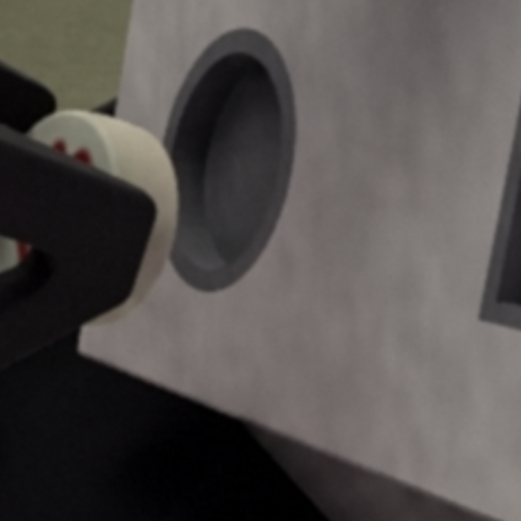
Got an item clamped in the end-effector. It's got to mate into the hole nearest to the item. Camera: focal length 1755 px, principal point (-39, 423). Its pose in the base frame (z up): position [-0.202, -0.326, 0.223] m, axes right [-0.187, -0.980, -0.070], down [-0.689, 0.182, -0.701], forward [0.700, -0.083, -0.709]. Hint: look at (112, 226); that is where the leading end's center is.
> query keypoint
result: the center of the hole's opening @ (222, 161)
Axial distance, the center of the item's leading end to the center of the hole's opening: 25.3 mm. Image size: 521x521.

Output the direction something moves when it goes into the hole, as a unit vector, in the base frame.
[0.05, -0.92, -0.39]
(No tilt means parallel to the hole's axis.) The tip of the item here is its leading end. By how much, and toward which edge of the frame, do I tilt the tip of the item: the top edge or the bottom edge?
5.1° toward the top edge
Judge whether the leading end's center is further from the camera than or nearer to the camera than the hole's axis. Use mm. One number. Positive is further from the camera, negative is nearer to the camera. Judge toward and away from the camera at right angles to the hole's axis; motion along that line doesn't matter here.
-19
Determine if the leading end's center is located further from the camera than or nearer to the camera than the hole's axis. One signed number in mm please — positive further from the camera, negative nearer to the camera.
-19
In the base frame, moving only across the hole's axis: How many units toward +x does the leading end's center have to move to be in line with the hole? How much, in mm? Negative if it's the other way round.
21
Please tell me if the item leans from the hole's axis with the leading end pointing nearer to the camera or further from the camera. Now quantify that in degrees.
further, 11.4°
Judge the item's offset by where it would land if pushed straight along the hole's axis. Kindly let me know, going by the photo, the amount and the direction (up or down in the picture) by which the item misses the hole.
Down, 11 mm
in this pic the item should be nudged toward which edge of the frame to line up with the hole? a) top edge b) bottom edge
a
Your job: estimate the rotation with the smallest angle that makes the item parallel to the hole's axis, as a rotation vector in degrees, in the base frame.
[-10, 2, -6]
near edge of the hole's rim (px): (279, 166)
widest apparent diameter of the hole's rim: 219 px
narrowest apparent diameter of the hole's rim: 108 px
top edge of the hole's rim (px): (239, 52)
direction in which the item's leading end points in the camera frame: [0.82, 0.12, 0.57]
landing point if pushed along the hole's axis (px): (278, 247)
